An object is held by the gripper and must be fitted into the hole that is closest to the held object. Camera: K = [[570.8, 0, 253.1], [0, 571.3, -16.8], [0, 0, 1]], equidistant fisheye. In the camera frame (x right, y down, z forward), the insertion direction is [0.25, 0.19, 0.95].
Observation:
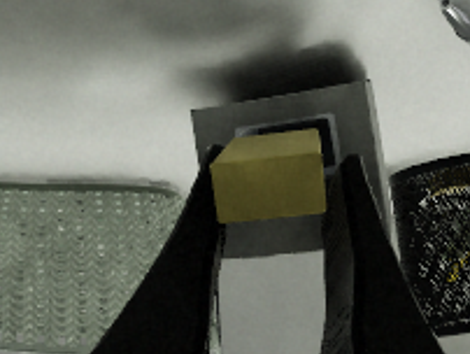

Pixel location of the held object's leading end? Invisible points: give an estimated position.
(277, 157)
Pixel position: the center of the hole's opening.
(287, 152)
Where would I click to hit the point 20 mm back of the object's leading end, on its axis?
(272, 175)
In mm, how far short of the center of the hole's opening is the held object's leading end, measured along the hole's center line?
Unclear when looking along the axis: roughly 8 to 24 mm. A look from the side would help.
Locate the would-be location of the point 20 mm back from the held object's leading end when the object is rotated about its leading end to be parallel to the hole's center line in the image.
(257, 167)
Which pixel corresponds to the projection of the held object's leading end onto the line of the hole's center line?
(279, 156)
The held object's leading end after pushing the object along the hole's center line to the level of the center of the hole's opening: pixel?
(285, 153)
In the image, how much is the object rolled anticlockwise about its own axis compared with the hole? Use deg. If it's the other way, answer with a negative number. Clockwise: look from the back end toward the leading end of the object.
-3
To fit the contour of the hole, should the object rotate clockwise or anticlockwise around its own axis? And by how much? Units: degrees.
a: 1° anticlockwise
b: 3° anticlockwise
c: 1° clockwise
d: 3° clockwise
b
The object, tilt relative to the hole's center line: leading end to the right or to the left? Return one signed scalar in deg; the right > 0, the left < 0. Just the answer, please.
-9
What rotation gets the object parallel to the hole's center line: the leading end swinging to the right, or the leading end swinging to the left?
right
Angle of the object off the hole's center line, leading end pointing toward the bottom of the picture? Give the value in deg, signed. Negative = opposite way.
-5
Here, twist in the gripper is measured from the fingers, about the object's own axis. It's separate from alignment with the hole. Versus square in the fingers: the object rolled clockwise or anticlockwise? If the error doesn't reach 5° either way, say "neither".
anticlockwise
